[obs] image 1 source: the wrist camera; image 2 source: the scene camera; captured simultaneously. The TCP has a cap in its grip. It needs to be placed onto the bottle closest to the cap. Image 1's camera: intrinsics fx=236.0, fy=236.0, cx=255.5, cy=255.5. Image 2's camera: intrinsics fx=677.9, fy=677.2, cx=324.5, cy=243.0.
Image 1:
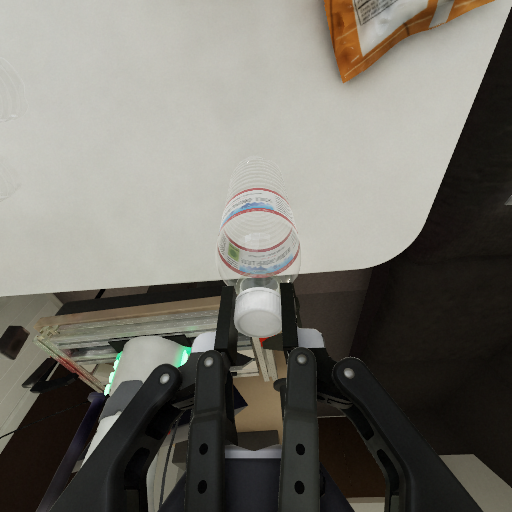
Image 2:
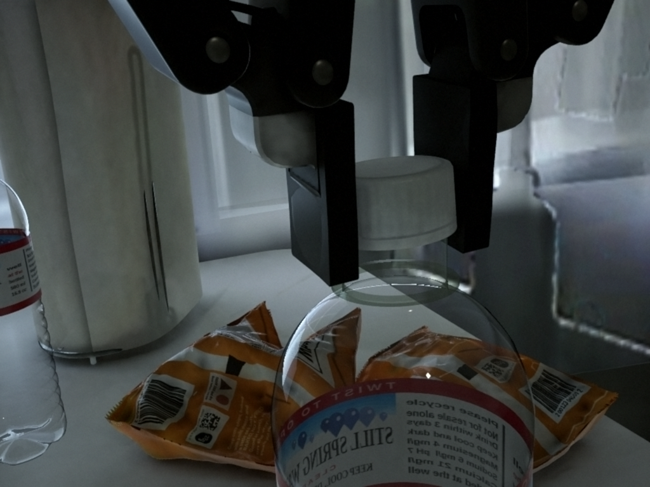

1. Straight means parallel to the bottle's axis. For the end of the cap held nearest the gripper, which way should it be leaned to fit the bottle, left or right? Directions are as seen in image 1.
right
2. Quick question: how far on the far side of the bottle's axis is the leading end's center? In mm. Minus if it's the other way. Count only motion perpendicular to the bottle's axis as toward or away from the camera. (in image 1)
+0.5
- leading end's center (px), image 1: (259, 303)
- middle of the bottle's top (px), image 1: (259, 288)
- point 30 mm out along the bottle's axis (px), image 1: (260, 330)
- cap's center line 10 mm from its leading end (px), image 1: (259, 317)
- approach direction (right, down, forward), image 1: [-0.01, -0.63, 0.78]
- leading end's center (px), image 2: (393, 230)
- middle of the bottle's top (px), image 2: (394, 277)
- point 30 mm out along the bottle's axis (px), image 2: (389, 148)
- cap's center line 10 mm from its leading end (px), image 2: (389, 187)
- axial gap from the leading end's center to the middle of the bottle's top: 11.3 mm
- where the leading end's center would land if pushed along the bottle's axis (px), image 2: (394, 277)
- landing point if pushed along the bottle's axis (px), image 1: (259, 289)
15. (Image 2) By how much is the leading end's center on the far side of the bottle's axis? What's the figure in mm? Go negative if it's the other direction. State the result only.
-0.5
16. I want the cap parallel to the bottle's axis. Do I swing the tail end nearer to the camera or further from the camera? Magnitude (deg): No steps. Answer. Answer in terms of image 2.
1 degree further
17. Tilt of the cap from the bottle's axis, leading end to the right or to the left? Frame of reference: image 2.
right
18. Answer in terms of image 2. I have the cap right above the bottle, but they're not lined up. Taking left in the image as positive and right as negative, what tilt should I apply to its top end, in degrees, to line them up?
-2°
